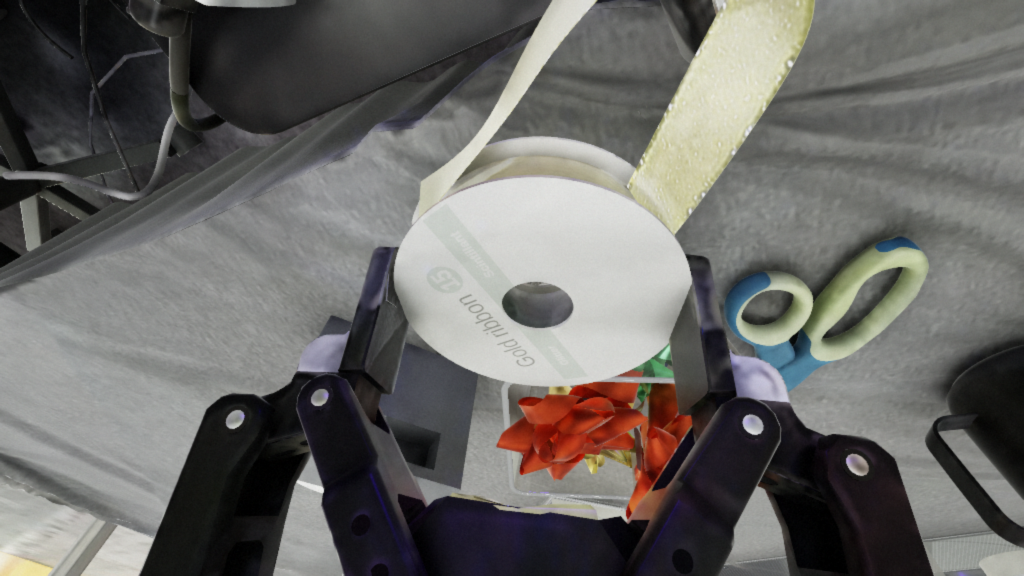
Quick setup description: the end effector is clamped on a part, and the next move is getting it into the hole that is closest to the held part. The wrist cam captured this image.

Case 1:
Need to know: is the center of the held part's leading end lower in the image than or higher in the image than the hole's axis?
lower
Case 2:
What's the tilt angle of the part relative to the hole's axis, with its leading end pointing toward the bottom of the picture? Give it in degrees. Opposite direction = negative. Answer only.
-4
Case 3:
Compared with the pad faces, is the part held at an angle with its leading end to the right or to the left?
left
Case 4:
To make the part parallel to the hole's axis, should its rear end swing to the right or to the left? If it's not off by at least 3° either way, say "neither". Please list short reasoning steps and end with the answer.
Leading end at (500, 357)
50 mm back along its center line: (547, 262)
If it were straight, that would be at (575, 263)
The difference has a component of 29.7 px to the left
At about 3.13 px/mm, that's 29.7 / 3.13 = 9.5 mm
Its rear end leans asin(9.5 / 50) = 11° that way, so its leading end points to the right
Final answer: right
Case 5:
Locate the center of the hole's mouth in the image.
(375, 431)
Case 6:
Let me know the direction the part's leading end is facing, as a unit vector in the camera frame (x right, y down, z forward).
[-0.29, 0.67, 0.69]
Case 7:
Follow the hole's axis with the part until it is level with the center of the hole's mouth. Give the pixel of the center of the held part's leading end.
(413, 466)
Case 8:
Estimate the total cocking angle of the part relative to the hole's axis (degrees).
12°
